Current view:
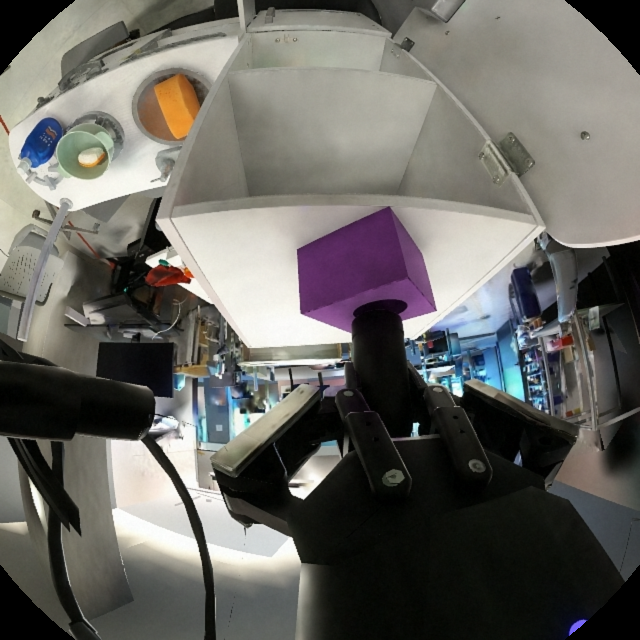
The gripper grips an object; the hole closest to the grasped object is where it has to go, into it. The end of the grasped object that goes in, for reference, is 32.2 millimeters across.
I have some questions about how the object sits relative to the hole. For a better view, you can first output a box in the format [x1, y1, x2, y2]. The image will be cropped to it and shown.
[260, 260, 460, 460]
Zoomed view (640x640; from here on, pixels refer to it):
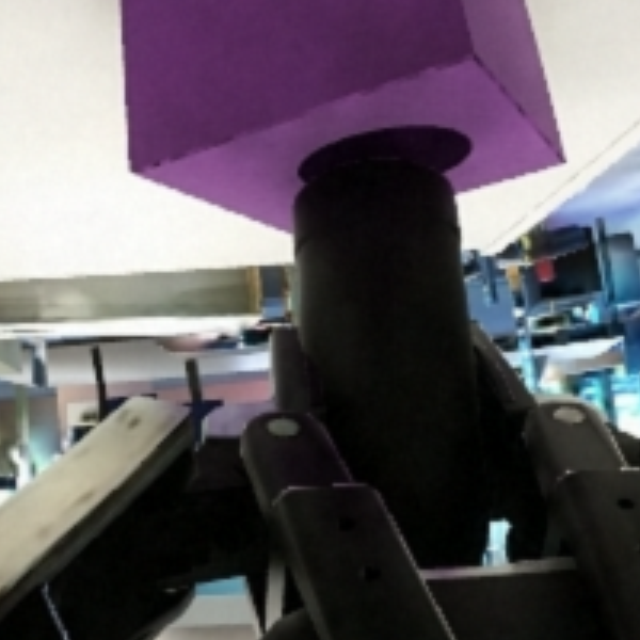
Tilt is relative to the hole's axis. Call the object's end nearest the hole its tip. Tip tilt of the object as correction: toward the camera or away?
As correction, the tip should be tilted 12.8° toward the camera.
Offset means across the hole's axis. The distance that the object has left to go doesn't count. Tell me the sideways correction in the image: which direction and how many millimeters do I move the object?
Right, 3 mm
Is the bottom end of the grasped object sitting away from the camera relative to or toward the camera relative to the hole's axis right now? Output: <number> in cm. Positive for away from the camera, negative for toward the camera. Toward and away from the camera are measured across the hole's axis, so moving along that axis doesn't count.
1.0
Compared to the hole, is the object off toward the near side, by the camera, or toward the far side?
Toward the far side, 10 mm.
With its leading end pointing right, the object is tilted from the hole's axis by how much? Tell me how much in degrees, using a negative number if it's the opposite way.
2.5
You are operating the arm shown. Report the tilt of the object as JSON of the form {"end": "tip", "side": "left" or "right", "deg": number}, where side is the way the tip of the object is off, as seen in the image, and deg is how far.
{"end": "tip", "side": "right", "deg": 2.5}
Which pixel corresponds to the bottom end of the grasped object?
(373, 197)
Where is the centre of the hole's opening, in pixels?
(385, 161)
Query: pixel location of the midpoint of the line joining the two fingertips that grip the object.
(372, 366)
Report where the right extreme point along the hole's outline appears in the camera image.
(472, 147)
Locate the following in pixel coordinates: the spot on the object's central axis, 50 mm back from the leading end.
(393, 449)
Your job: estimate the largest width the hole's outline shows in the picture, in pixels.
176 px
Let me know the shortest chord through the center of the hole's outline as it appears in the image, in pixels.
61 px
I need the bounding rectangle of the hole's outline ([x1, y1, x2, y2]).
[297, 125, 472, 192]
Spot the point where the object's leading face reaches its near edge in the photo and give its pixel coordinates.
(366, 153)
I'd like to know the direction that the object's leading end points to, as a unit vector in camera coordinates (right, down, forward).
[0.02, -0.85, 0.52]
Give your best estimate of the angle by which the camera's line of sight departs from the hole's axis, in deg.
70.1°
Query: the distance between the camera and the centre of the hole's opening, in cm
16.5 cm
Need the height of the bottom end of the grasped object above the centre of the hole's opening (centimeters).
0.3 cm
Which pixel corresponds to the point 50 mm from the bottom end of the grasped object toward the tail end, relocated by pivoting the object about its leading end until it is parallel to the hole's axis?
(407, 456)
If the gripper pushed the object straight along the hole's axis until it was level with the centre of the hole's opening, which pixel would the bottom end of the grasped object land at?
(370, 182)
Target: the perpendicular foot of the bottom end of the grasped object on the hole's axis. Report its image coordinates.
(388, 178)
